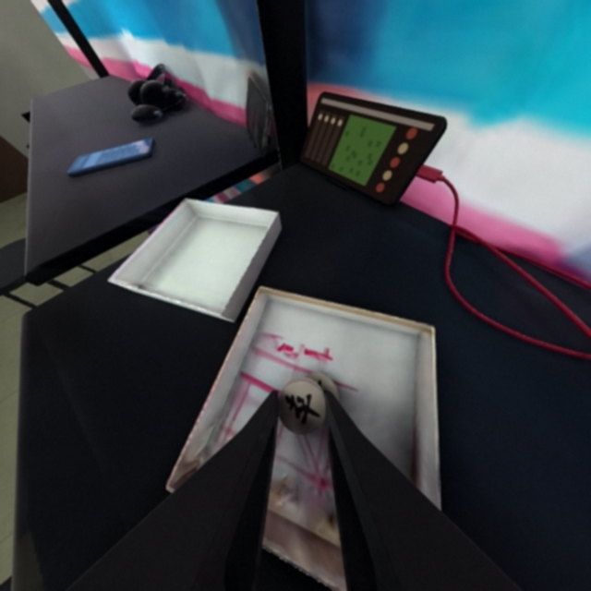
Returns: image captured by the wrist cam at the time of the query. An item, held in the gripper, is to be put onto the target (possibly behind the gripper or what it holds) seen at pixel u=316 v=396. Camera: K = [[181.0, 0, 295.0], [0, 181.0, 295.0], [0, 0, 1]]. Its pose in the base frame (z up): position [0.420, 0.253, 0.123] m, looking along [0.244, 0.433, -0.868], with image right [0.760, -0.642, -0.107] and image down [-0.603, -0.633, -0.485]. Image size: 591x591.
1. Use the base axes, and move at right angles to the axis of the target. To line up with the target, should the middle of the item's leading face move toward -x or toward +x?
+x

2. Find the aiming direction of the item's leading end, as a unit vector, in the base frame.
[0.16, 0.28, -0.95]

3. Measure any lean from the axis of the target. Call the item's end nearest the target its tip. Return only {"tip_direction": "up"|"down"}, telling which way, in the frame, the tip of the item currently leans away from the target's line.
{"tip_direction": "up"}

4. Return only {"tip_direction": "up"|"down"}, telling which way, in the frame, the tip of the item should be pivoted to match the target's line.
{"tip_direction": "down"}

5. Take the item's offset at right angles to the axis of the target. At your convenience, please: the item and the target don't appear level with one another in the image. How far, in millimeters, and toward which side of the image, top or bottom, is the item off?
Toward the bottom, 2 mm

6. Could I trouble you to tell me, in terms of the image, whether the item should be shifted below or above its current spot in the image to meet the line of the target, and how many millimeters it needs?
Above, 2 mm

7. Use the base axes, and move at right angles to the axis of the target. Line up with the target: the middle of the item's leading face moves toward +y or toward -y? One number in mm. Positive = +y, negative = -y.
-4

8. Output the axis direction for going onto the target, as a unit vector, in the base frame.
[0.00, 0.00, -1.00]

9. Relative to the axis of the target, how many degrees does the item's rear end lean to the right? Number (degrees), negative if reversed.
+3

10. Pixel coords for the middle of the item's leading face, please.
(302, 400)

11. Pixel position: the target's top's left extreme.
(295, 396)

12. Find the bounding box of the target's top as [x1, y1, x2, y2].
[295, 372, 338, 422]

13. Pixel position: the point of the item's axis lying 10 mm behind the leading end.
(301, 407)

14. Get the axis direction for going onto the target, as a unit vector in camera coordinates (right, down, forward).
[0.11, 0.49, 0.87]

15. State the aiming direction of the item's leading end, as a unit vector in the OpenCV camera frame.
[0.04, 0.19, 0.98]

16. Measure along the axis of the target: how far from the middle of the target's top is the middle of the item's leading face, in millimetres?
Can't tell exactly from nearly end-on: about 0 to 11 mm. A side view would help.

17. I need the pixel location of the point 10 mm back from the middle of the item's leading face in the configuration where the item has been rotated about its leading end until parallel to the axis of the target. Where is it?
(300, 400)

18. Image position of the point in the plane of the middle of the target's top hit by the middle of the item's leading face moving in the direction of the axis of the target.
(302, 400)

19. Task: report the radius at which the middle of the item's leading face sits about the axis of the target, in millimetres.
9
